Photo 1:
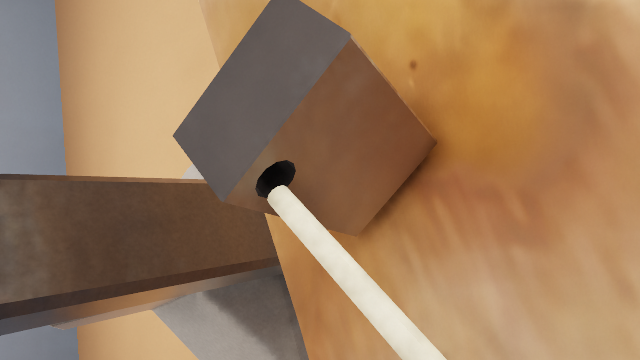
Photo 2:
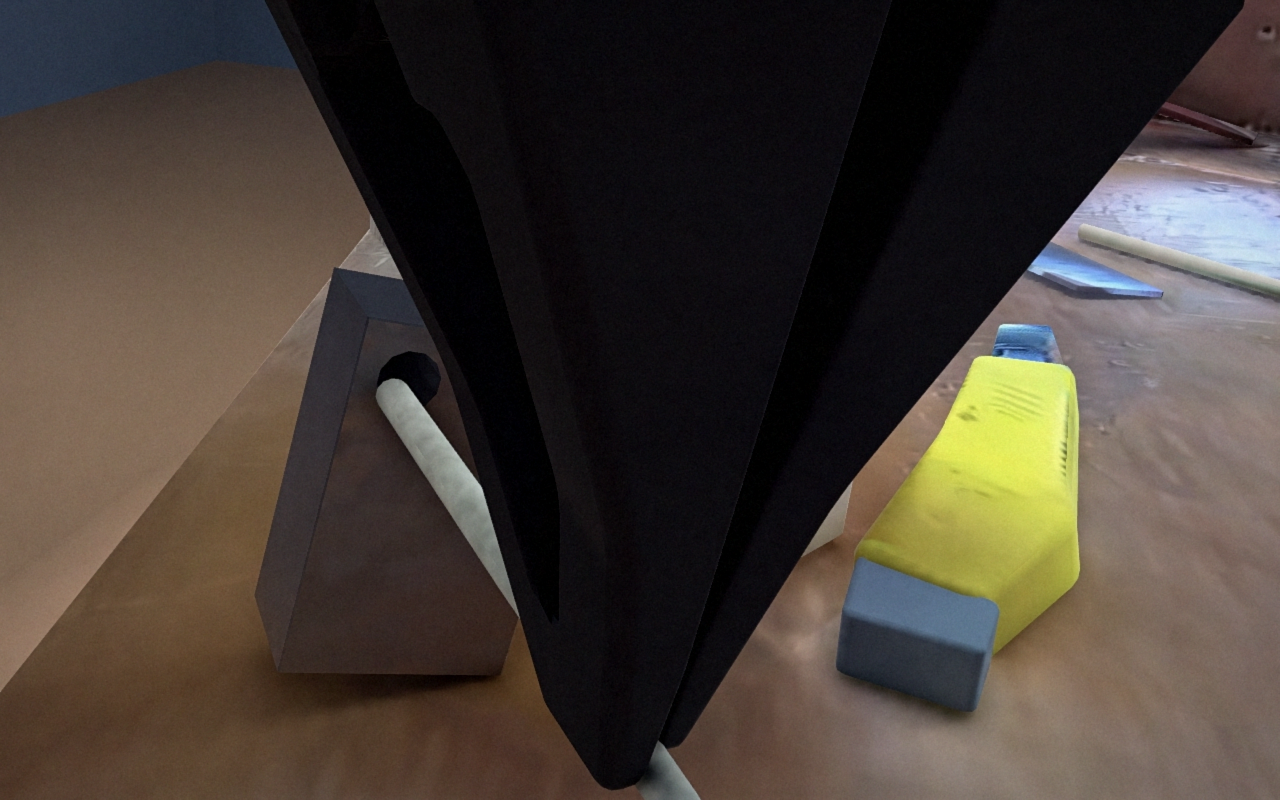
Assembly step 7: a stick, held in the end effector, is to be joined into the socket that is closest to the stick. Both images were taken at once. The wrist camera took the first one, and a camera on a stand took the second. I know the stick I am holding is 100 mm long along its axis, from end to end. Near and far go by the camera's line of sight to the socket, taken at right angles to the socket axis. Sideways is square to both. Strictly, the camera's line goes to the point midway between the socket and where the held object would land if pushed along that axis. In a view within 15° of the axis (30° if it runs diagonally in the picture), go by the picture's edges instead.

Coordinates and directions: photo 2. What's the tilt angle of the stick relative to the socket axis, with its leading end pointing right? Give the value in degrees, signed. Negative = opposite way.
-1

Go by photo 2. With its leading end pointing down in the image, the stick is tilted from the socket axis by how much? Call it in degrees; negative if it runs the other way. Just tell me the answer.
0

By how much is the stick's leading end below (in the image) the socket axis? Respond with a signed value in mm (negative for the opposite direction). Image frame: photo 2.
0.8

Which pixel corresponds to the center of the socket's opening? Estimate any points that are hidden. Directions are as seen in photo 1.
x=276, y=179

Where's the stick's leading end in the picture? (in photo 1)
x=277, y=194

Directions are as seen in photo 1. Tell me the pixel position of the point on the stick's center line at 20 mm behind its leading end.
x=341, y=266

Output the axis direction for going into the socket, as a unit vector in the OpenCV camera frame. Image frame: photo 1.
[-0.60, -0.61, 0.52]

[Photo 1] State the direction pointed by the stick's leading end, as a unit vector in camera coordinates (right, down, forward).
[-0.60, -0.59, 0.54]

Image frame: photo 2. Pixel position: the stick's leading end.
x=392, y=394

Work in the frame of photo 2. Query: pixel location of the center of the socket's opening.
x=409, y=381

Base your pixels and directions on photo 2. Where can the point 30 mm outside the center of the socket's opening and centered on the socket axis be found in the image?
x=474, y=477

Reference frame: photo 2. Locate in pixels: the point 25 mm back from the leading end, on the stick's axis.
x=446, y=472

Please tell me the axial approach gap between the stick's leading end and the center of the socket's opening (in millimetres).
1.3

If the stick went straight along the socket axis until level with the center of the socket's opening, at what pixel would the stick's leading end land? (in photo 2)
x=390, y=390

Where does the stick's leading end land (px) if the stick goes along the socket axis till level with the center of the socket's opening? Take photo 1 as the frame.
x=273, y=190

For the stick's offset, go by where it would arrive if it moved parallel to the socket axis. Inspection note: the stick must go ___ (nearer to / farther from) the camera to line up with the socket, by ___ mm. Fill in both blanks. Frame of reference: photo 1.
Nearer to, 2.4 mm

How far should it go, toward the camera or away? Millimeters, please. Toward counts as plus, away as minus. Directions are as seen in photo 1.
+2.4 mm
